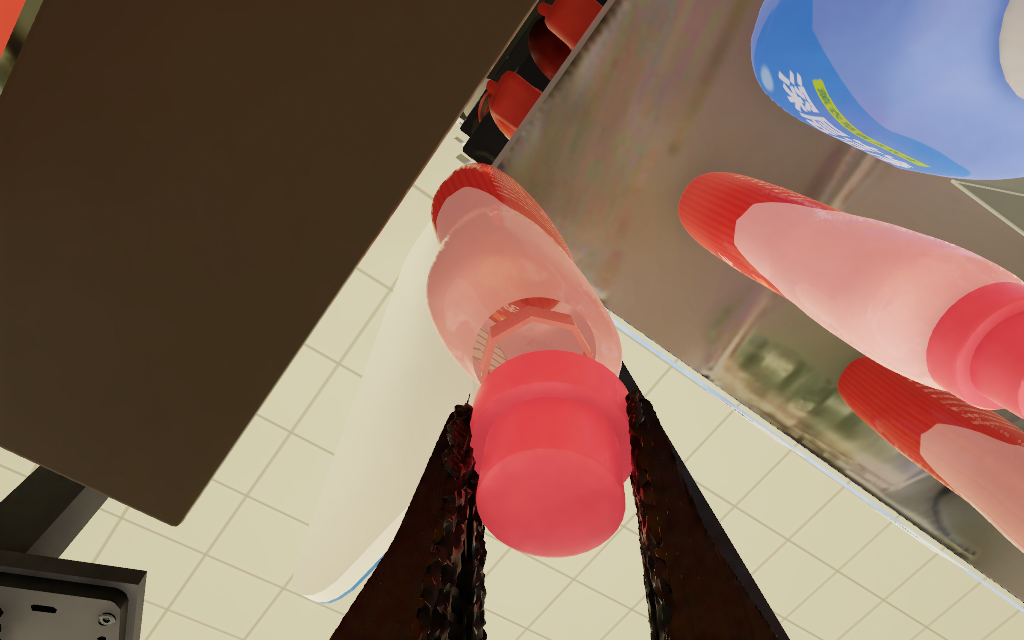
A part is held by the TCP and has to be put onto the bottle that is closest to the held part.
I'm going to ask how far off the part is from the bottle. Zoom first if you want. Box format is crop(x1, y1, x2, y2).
crop(400, 250, 750, 600)
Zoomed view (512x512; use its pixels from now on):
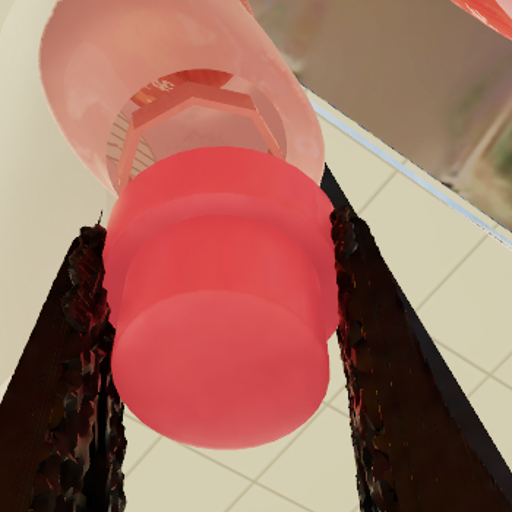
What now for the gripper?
Swing the part's tail end 11° to the right and 3° toward the viewer, pivoting on its leading end. Then slide it straight on.
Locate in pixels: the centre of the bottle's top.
x=202, y=174
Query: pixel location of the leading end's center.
x=223, y=248
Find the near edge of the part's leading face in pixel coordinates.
x=193, y=148
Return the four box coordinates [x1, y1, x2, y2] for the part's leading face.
[106, 146, 342, 338]
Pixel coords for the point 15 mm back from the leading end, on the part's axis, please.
x=221, y=314
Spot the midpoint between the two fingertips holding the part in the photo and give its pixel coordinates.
x=220, y=237
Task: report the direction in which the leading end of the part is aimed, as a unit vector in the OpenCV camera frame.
[0.08, -0.46, 0.88]
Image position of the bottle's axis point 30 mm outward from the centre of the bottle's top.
x=228, y=264
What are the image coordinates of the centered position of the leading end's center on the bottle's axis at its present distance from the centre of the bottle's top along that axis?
x=224, y=249
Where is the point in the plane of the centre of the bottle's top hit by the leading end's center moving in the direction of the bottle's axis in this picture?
x=201, y=173
